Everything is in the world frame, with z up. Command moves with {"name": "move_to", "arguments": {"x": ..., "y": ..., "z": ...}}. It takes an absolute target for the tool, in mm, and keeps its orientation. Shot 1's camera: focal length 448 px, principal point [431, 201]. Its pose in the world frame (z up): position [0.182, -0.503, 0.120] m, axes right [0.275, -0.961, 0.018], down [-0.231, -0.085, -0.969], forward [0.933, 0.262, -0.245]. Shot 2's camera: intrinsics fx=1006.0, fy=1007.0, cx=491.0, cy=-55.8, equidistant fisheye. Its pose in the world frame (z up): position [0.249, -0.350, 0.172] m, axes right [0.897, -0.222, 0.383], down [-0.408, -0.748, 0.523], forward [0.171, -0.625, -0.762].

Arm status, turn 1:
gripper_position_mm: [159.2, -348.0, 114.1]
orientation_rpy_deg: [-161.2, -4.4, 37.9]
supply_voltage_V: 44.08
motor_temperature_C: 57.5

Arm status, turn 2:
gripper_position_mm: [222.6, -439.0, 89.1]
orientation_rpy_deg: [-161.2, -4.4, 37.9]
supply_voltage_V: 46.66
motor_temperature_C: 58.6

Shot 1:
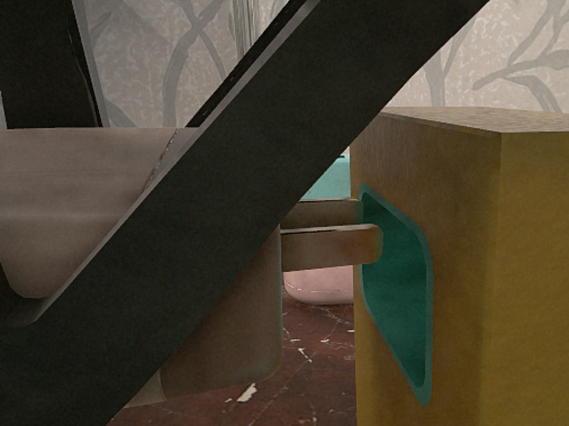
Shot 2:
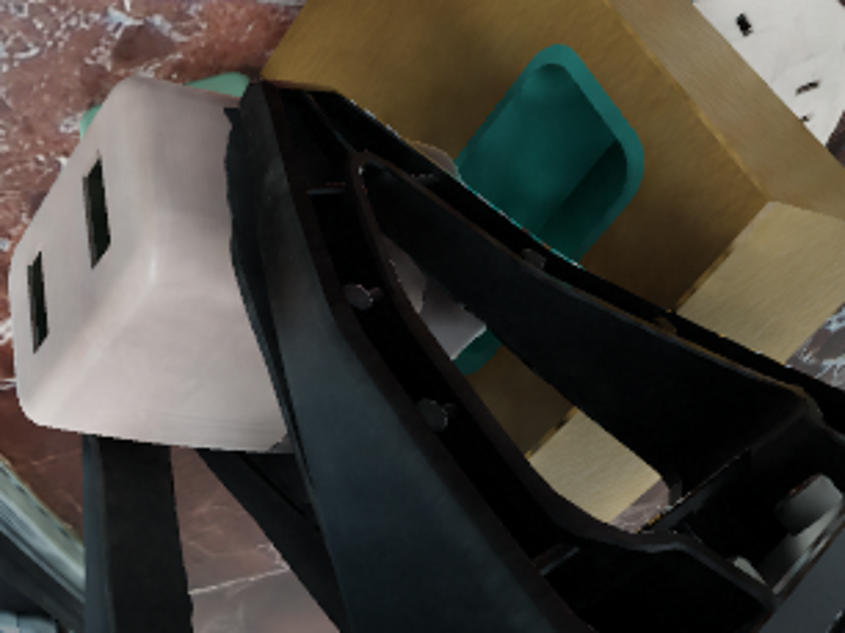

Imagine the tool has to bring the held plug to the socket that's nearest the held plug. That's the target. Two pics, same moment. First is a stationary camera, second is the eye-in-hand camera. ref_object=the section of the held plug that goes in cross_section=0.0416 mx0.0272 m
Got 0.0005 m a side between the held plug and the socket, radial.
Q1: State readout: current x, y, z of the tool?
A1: [222.6, -439.0, 89.1]
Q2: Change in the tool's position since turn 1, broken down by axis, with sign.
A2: [63.4, -91.0, -25.0]
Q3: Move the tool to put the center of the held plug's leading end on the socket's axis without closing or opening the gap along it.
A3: {"name": "move_to", "arguments": {"x": 229.9, "y": -433.2, "z": 75.4}}
